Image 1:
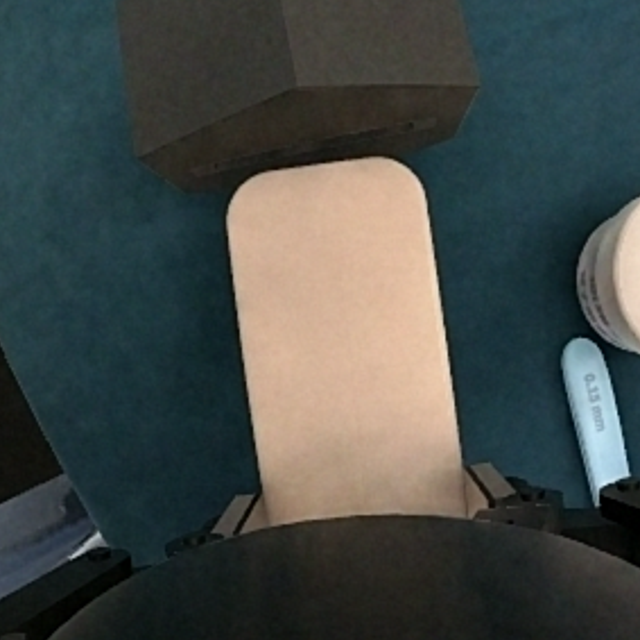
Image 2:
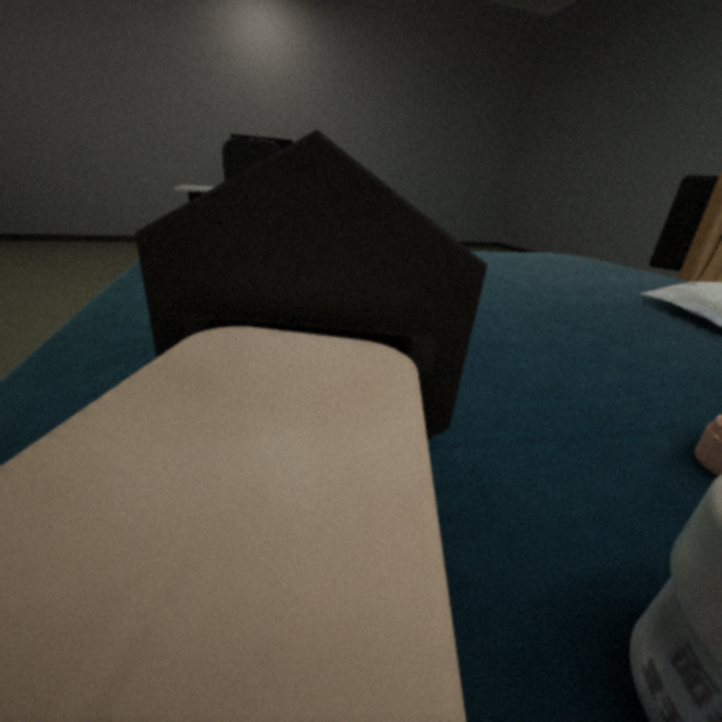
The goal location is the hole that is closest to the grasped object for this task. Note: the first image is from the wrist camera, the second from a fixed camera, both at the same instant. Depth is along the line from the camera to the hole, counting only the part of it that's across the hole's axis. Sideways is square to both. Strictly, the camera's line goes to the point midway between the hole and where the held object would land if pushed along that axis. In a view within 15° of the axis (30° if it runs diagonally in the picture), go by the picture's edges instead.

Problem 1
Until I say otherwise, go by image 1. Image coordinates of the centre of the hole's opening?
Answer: x=314, y=145

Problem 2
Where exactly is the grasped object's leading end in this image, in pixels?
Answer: x=320, y=164

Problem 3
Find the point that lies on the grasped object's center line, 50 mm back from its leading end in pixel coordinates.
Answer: x=346, y=361

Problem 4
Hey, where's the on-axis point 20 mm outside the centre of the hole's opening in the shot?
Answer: x=329, y=220

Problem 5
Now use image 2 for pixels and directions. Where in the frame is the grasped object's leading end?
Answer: x=309, y=344

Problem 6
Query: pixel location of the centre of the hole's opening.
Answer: x=310, y=343

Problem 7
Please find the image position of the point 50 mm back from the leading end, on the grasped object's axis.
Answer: x=222, y=500

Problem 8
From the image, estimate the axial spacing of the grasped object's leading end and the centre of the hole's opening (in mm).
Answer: 6 mm

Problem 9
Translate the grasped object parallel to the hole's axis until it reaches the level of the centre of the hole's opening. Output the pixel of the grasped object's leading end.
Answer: x=313, y=335

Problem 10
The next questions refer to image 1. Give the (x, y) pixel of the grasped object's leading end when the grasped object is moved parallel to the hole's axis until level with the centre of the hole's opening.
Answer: x=315, y=143

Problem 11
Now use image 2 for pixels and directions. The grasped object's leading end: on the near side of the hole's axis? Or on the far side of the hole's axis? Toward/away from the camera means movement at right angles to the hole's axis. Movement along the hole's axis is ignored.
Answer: Near side

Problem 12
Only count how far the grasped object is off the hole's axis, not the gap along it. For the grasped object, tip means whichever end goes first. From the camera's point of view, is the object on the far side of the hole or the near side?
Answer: The near side

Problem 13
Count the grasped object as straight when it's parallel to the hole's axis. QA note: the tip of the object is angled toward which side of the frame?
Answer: Right

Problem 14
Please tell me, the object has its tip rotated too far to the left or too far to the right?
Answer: Too far to the right.

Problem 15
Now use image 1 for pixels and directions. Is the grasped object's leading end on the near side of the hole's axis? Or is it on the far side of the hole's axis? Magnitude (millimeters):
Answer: Near side, 2 mm

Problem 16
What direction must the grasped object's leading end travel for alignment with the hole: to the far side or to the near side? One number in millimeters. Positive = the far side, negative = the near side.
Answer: 2
